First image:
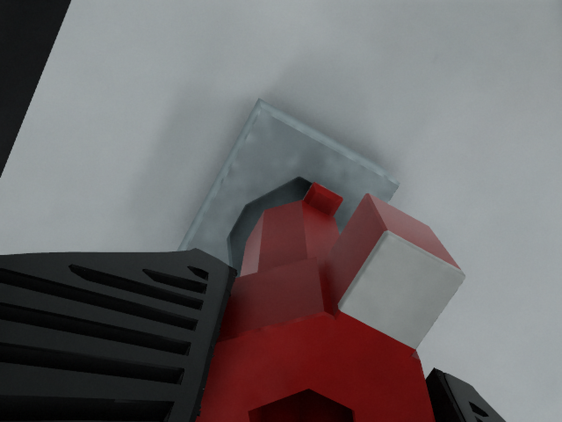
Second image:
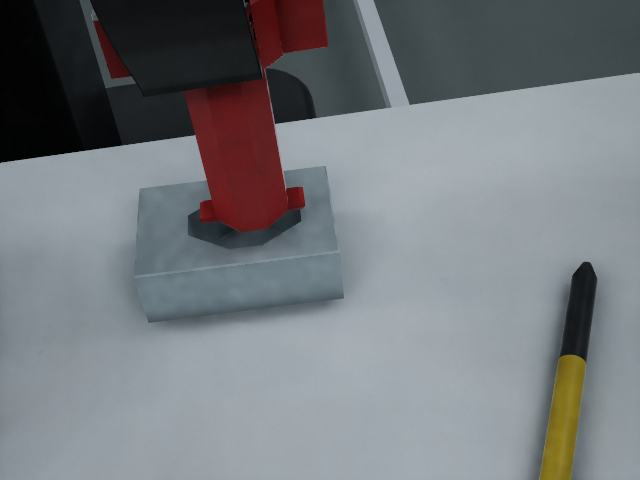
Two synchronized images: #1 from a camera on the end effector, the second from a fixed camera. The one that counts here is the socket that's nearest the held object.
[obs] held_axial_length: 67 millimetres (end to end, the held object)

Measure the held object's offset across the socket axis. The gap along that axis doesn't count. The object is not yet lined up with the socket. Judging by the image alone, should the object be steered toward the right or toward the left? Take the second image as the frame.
Toward the left
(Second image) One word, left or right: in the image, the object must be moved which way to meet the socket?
left
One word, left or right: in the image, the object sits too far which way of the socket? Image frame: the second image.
right
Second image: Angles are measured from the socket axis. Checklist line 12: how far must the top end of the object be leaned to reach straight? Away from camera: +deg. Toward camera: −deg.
-4°
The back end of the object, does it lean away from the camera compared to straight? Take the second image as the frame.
Yes
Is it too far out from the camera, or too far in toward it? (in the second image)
Too far in toward the camera, 2 mm.
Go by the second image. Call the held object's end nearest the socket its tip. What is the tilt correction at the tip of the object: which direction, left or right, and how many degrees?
Left, 2°
